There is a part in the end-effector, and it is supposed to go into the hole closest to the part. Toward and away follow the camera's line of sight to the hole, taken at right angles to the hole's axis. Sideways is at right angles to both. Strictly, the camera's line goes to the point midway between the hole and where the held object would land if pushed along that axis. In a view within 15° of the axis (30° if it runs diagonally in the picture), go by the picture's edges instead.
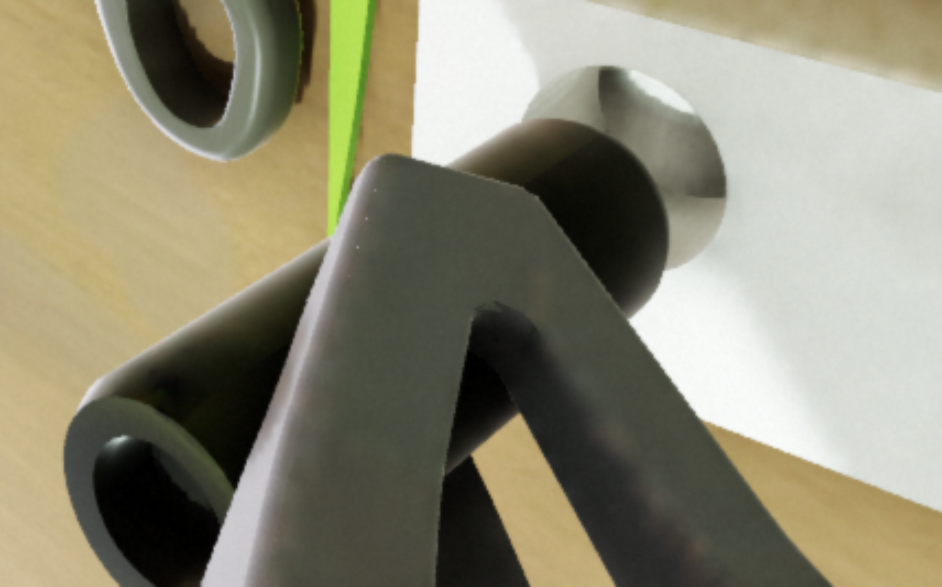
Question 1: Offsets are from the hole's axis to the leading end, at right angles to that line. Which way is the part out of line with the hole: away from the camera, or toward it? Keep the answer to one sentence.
It is out of line toward the camera.

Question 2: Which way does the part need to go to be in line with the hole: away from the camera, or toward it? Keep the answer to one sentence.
It needs to go away from the camera.

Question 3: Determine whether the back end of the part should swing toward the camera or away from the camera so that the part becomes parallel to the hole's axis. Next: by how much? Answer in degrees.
toward, 1 degree

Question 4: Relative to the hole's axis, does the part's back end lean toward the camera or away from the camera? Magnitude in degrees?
away, 1 degree

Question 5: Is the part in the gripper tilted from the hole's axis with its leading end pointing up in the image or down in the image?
down
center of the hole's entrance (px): [617, 171]
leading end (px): [576, 215]
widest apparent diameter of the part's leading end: 219 px
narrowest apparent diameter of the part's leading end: 170 px
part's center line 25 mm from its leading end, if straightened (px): [431, 346]
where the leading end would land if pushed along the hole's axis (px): [631, 165]
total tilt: 4 degrees
